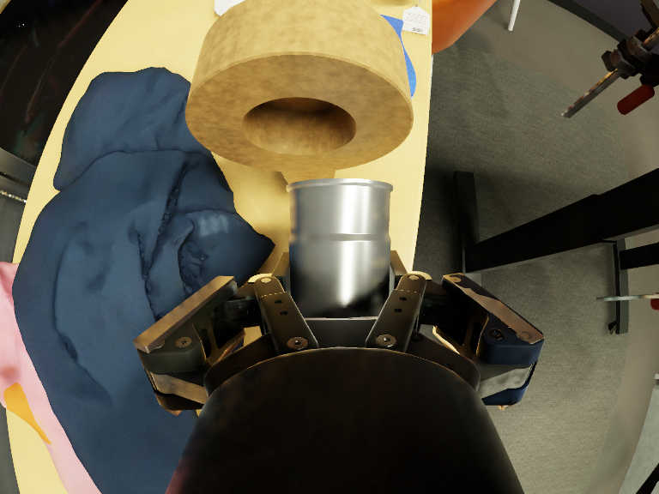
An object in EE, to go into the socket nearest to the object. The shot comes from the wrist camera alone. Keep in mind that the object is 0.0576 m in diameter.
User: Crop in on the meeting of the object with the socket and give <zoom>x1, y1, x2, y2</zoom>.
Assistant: <zoom>100, 0, 490, 390</zoom>
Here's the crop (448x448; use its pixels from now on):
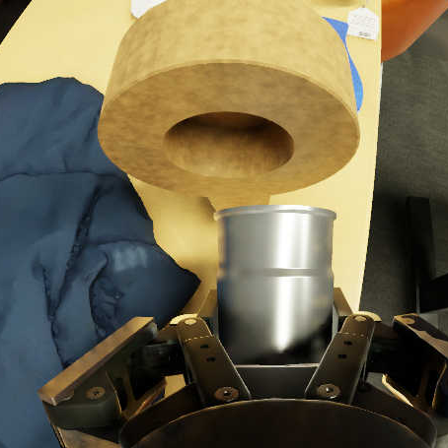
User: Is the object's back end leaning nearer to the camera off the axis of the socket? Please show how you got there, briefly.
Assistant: If it were straight, the object would be seen about 70° from end-on
It's seen about 82° from end-on
Its back end leans 82 - 70 = 12° further from the camera, so its leading end points nearer to the camera
=> No
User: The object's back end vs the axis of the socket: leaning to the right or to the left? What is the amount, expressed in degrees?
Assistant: 0 degrees
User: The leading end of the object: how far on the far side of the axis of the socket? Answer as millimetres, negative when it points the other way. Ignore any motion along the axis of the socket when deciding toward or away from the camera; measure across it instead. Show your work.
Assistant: Leading end at [275, 214], socket at [228, 150]
Gap along the axis ≈ 23.2 mm
Pushed straight in, it lands at [274, 171]
Its miss has a component of 20.8 px further from the camera
Scale that way ≈ 1.0 px/mm
Offset = 20.8 / 1.0 = 20.8 mm
=> 20.8
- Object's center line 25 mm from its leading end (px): [275, 267]
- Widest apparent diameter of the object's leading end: 123 px
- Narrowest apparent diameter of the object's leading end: 18 px
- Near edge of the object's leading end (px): [280, 204]
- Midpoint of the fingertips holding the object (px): [274, 304]
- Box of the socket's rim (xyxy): [161, 111, 294, 178]
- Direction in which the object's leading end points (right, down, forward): [0.00, -1.00, -0.05]
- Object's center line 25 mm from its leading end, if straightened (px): [275, 266]
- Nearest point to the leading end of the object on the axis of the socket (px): [226, 197]
